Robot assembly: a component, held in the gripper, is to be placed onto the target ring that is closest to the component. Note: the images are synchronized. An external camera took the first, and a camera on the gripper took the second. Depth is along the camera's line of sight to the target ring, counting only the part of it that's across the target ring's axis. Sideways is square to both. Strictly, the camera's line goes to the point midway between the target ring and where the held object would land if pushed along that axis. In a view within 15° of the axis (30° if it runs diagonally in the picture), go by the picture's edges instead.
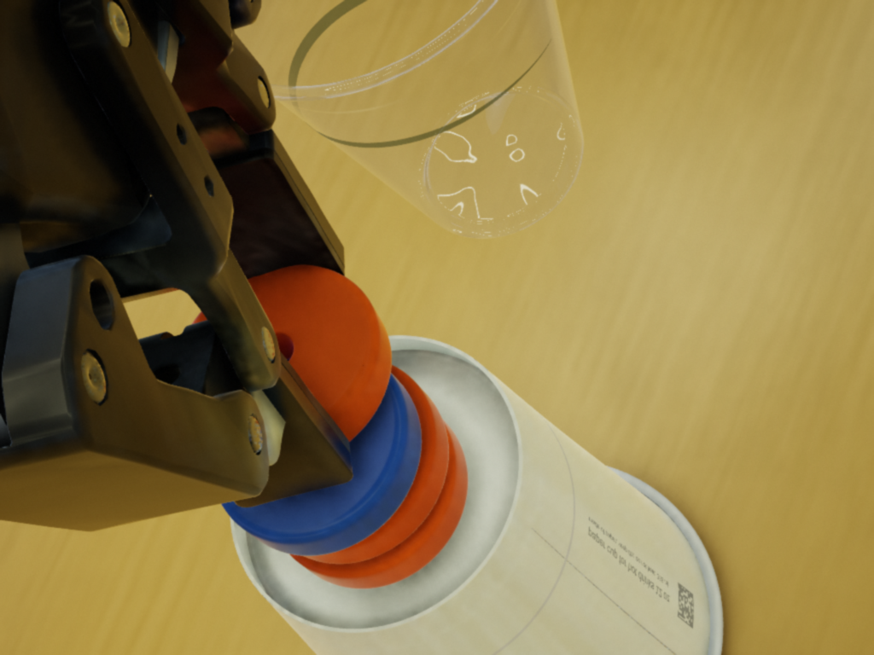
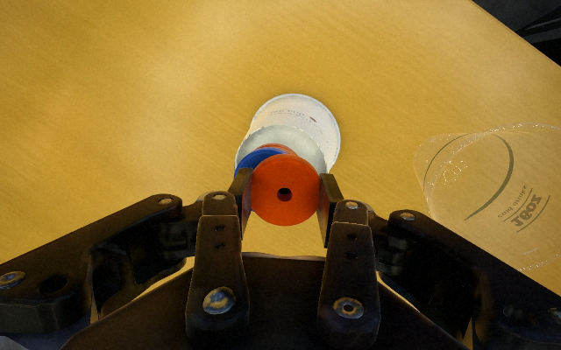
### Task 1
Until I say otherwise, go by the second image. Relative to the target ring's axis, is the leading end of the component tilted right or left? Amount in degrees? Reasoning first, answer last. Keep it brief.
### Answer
Leading end at (284, 186)
10 mm back along its center line: (284, 195)
If it were straight, that would be at (282, 193)
The difference has a component of 2.4 px right
At about 2.02 px/mm, that's 2.4 / 2.02 = 1.2 mm
Its back end leans asin(1.2 / 10) = 7° that way, so its leading end points left
Answer: Left, 7°
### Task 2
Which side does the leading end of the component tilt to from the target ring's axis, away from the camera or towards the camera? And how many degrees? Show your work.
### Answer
Leading end at (284, 186)
10 mm back along its center line: (284, 195)
If it were straight, that would be at (282, 193)
The difference has a component of 0.7 px away from the camera
At about 1.88 px/mm, that's 0.7 / 1.88 = 0.4 mm
Its back end leans asin(0.4 / 10) = 2° that way, so its leading end points towards the camera
Answer: Towards, 2°
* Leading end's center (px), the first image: (292, 380)
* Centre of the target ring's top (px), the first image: (303, 436)
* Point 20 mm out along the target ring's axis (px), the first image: (252, 391)
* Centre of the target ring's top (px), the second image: (266, 184)
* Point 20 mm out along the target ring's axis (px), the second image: (259, 197)
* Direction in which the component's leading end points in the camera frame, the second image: [0.03, -0.36, 0.93]
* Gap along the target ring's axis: 2.2 mm
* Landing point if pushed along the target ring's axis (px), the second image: (285, 185)
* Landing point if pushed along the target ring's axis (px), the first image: (297, 385)
